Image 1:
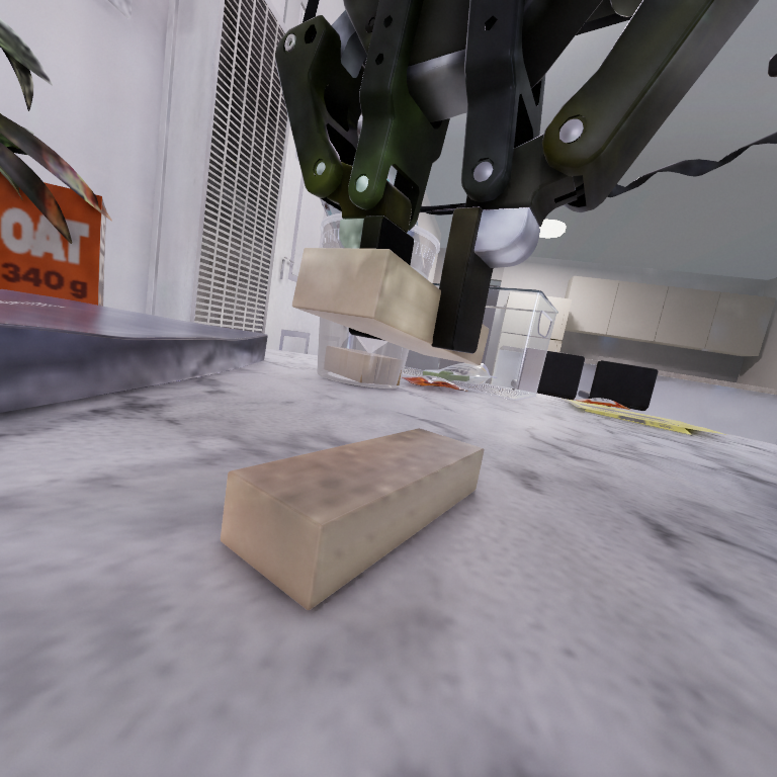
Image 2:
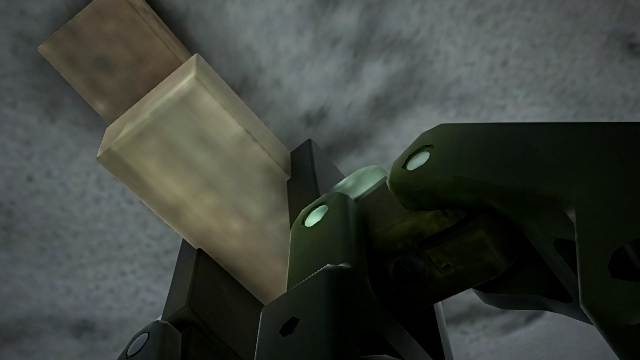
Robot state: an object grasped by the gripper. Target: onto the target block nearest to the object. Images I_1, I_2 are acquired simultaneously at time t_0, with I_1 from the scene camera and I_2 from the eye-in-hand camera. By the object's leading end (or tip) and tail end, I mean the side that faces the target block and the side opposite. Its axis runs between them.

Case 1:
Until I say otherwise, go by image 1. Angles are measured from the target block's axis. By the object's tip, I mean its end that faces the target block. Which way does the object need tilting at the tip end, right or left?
Right
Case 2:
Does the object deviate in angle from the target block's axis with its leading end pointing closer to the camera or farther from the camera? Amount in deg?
5 deg closer
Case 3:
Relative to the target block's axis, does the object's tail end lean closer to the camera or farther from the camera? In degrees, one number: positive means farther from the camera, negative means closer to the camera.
5
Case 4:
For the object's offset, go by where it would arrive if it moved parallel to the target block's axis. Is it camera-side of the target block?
No.
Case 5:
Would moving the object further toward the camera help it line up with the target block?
Yes
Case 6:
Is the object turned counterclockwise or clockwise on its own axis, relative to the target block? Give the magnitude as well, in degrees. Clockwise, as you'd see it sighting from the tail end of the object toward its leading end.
1 deg counterclockwise
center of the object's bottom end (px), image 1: (407, 343)
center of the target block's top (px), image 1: (390, 456)
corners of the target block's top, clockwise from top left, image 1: (224, 470), (418, 427), (486, 448), (321, 528)
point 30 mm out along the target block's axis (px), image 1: (410, 341)
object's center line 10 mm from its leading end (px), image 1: (414, 311)
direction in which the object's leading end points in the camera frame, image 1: [-0.22, 0.97, 0.05]
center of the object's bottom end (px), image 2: (270, 209)
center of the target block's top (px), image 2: (180, 133)
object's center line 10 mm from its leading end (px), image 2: (273, 233)
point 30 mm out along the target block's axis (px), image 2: (164, 180)
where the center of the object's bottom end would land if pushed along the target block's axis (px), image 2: (269, 160)
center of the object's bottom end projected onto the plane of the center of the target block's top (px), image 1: (391, 432)
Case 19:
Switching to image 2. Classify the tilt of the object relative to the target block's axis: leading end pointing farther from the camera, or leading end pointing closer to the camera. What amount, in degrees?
4 deg closer
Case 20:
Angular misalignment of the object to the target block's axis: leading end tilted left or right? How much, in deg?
4 deg left
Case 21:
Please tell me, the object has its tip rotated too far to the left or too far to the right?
Too far to the left.
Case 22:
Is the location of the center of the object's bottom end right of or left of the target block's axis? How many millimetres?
24.0 mm right
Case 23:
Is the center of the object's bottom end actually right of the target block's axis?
yes
